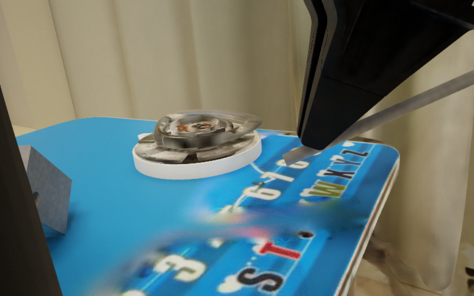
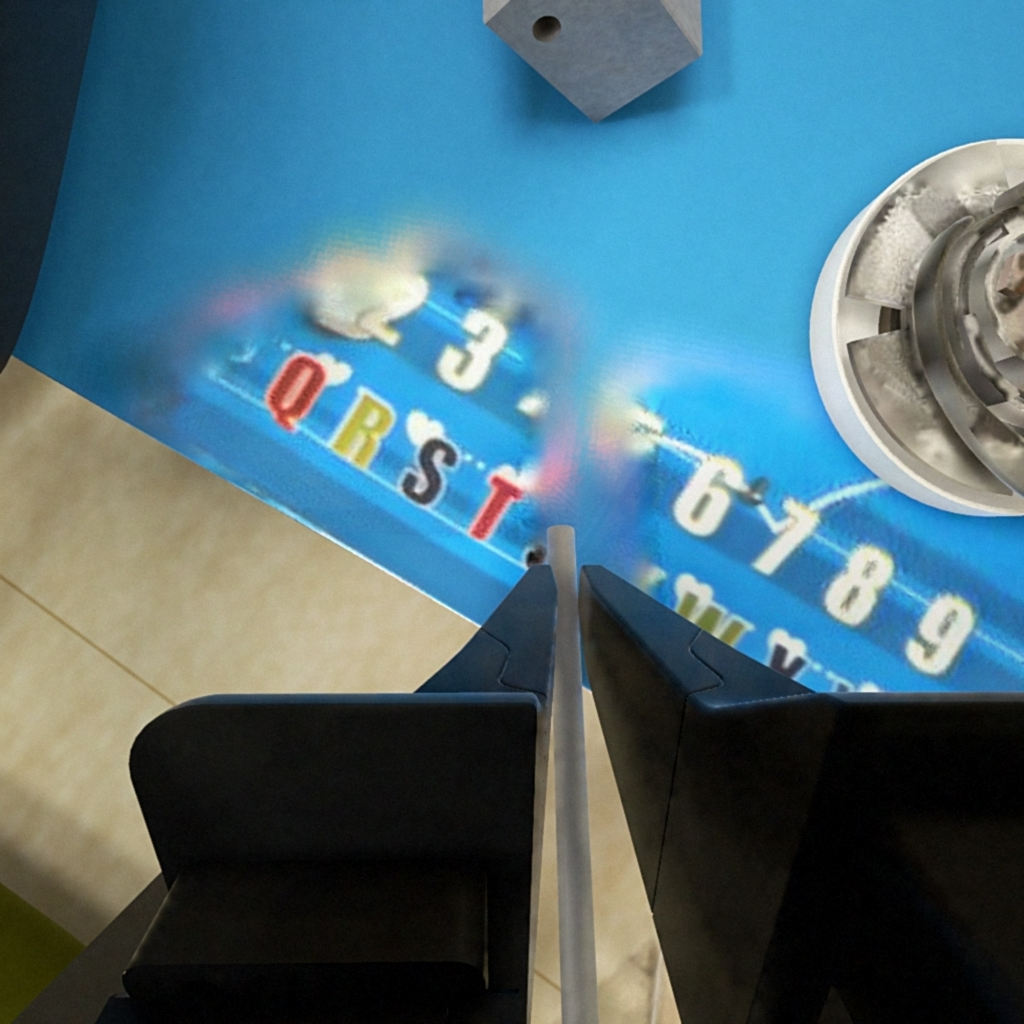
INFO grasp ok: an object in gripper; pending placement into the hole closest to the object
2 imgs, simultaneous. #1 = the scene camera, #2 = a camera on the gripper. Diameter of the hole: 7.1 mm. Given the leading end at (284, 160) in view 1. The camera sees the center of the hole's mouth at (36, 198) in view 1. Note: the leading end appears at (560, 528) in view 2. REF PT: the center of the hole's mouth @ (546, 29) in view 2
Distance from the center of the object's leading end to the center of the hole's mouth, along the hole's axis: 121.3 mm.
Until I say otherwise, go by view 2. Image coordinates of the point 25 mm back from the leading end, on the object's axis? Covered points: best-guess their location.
(565, 643)
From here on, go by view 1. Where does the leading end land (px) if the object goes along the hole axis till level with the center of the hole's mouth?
(30, 184)
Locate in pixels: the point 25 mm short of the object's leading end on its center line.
(333, 138)
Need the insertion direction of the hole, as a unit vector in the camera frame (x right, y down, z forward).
[-1.00, 0.09, -0.01]
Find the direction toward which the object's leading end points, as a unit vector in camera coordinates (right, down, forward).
[-0.90, 0.42, 0.13]
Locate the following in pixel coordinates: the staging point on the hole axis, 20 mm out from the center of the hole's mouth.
(77, 195)
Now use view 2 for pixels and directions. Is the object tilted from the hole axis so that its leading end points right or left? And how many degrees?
left, 1°
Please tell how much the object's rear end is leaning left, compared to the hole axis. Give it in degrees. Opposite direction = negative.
-1
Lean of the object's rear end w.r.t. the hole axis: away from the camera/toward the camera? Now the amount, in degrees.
toward, 21°
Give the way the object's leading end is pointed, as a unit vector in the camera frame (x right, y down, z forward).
[-0.01, -0.92, 0.39]
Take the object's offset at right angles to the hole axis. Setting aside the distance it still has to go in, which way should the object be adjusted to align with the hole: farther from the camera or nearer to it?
Farther
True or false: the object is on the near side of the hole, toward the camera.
True
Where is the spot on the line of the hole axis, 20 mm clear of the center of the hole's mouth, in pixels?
(548, 109)
